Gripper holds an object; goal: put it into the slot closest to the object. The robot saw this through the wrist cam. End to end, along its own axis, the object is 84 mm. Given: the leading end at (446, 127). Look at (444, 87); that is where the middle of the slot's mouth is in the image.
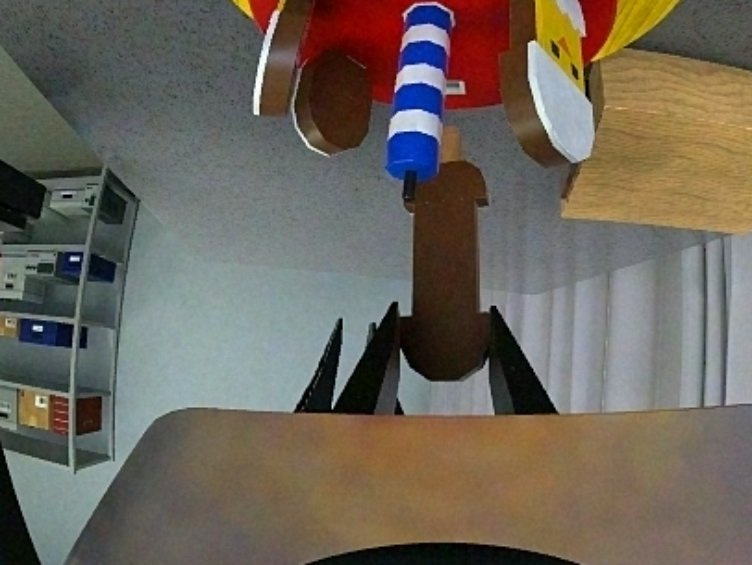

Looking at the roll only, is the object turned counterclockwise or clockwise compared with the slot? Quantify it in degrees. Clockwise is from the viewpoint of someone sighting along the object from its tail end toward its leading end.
Can't tell exactly from this view: probably between 17° clockwise and 14° counterclockwise. A closer look or another angle would help.
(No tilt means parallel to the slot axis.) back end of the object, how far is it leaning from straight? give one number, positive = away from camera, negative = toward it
-5°
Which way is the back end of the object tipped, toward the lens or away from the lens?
Toward the lens
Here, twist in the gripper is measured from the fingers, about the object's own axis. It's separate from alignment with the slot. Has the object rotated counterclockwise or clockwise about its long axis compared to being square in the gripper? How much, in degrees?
Hard to tell from this view: somewhere between 1° clockwise and 30° counterclockwise. A closer look or another angle would help.
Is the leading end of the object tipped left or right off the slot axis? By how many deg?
Left, 3°
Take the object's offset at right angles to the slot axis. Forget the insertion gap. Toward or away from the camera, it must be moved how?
Toward the camera
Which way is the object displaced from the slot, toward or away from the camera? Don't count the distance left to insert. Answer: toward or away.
away
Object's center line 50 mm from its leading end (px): (446, 267)
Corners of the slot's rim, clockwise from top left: (426, 83), (460, 82), (462, 92), (428, 92)
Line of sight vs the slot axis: 55°
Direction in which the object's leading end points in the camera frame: [0.00, -0.98, 0.18]
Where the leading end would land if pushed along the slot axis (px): (449, 91)
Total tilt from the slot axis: 6°
